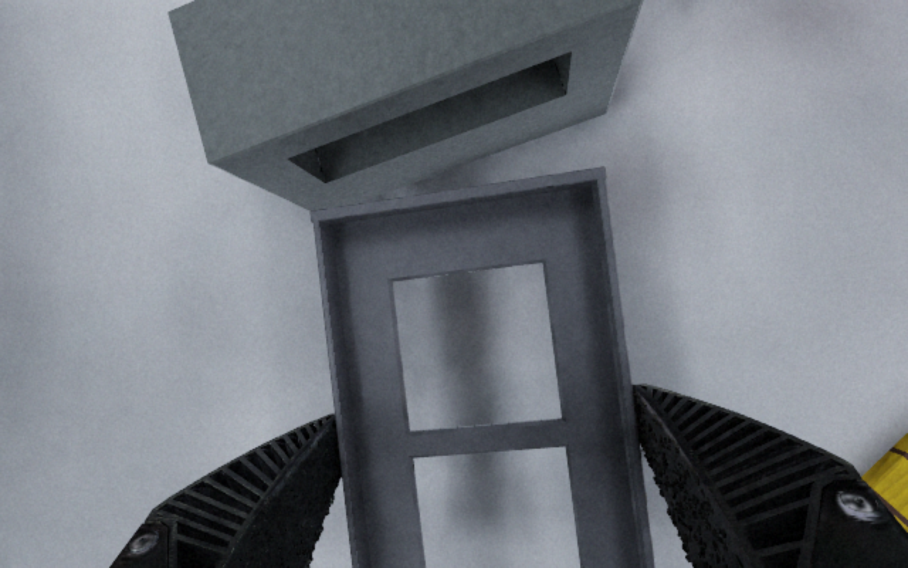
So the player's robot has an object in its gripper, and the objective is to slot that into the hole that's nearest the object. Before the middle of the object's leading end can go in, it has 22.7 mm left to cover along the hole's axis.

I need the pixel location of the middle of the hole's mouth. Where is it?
(433, 125)
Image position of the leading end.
(457, 197)
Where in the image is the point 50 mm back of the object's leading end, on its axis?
(479, 372)
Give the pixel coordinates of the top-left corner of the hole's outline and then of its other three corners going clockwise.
(286, 158), (571, 51), (566, 94), (325, 183)
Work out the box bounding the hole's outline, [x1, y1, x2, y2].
[286, 51, 571, 183]
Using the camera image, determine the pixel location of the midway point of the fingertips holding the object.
(486, 379)
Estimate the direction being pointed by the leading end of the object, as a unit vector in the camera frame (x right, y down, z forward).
[-0.12, -0.99, 0.03]
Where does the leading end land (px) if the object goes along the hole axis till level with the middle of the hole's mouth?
(434, 124)
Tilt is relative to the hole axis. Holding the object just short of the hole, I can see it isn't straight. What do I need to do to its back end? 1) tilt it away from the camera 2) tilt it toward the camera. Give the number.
2
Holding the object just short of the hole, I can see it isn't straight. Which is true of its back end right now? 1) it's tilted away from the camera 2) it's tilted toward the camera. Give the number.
1
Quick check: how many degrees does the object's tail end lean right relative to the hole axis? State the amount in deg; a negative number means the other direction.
-11
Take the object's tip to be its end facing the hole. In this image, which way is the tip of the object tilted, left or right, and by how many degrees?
Right, 11 degrees
